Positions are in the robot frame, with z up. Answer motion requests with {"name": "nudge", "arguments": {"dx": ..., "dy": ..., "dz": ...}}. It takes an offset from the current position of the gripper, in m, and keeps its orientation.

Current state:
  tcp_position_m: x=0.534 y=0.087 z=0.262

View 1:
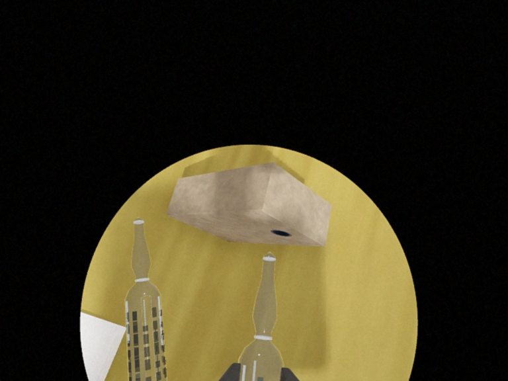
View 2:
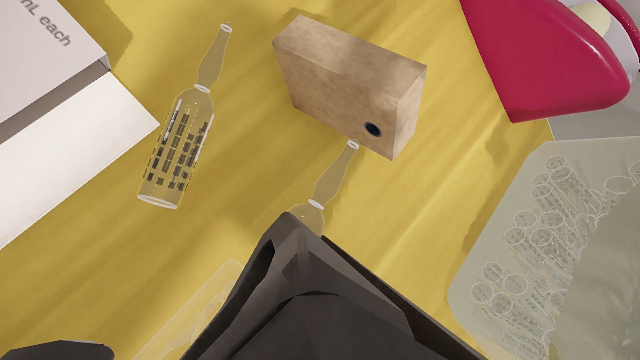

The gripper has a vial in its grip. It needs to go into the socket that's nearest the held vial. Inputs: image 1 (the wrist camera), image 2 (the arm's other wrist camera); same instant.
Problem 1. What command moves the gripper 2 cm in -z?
{"name": "nudge", "arguments": {"dx": 0.000, "dy": 0.000, "dz": -0.020}}
